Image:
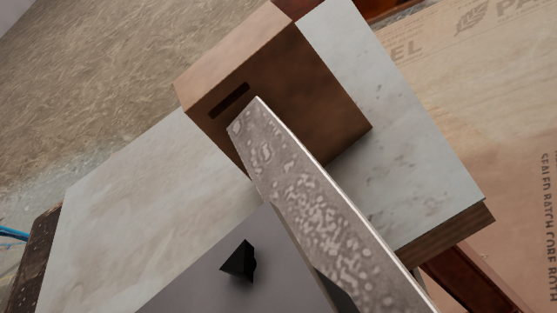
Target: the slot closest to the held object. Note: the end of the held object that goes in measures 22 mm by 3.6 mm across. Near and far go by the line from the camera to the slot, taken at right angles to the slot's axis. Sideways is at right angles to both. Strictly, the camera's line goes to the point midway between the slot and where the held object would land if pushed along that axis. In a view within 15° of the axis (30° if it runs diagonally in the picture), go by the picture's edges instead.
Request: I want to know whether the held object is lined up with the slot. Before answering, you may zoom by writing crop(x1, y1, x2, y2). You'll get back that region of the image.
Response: crop(150, 20, 360, 230)
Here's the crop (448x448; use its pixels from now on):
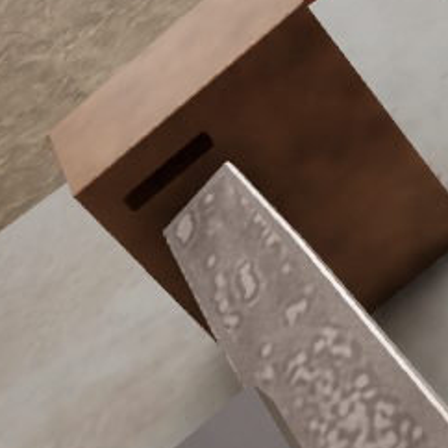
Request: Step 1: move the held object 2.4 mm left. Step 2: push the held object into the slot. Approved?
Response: Not yet. Swing the held object's tail end 3° left and 13° towards the camera, pivoting on its leading end. Turn it 10° clockwise, as seen from its tail end. Then make that move, and push it straight in.
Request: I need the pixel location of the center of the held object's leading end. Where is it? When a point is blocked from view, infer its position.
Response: (198, 200)
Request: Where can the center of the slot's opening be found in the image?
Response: (168, 171)
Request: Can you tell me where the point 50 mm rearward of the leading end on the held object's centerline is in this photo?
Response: (307, 355)
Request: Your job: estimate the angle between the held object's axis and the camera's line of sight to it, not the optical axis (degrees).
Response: 40°
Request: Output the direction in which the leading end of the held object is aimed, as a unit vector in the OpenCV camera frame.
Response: [-0.41, -0.57, 0.71]
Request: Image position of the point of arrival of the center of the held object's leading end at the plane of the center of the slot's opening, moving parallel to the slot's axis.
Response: (178, 165)
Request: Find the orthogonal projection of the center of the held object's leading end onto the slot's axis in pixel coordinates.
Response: (188, 207)
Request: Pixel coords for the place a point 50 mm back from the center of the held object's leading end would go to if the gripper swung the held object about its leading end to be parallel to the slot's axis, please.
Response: (267, 318)
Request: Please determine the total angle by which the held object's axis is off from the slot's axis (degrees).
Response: 13°
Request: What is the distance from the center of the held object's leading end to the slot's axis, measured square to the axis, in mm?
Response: 2.4 mm
